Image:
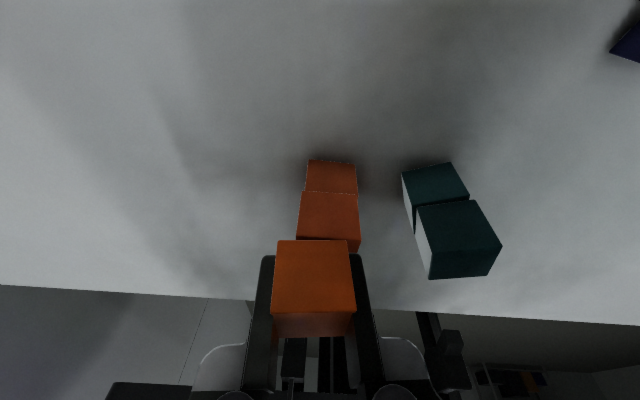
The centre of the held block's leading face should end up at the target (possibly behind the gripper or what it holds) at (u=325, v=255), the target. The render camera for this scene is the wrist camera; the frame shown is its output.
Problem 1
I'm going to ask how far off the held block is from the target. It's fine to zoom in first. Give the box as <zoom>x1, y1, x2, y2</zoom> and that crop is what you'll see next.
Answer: <zoom>230, 180, 390, 340</zoom>
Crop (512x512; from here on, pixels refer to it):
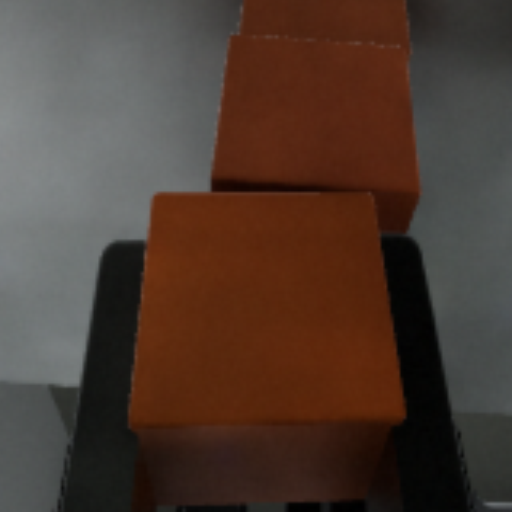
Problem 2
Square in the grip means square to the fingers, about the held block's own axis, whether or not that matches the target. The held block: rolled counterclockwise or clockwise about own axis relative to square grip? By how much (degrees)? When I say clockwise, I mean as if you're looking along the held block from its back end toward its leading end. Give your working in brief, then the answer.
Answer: Across its leading end, its midline runs from (157, 249) to (360, 248)
Square in the fingers, that would run from (157, 249) to (360, 247)
So it's rolled about 1° clockwise
Final answer: 1 deg clockwise
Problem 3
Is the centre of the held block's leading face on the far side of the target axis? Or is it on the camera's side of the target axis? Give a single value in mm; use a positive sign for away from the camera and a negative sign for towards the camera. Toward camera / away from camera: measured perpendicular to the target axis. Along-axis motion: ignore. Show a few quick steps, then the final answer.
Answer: Leading end at (260, 248), target at (307, 242)
Gap along the axis ≈ 2.6 mm
Pushed straight on, it lands at (261, 230)
Its miss has a component of 9.8 px towards the camera
Scale that way ≈ 4.04 px/mm
Offset = 9.8 / 4.04 = 2.4 mm
Final answer: -2.4
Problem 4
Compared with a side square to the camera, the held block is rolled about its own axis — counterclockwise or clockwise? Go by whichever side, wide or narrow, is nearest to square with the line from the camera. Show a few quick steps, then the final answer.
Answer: Across its leading end, its midline runs from (157, 249) to (360, 248)
Square to the camera, that would run from (158, 252) to (360, 245)
So it's rolled about 3° clockwise
Final answer: Clockwise
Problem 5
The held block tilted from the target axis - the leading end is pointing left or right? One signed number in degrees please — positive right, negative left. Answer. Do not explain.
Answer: -5
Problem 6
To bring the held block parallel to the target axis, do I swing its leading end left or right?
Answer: Right
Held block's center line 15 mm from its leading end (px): (262, 366)
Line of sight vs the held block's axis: 59 deg
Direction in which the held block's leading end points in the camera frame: [-0.05, -0.70, 0.71]
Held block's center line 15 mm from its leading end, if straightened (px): (251, 367)
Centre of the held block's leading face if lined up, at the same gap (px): (306, 260)
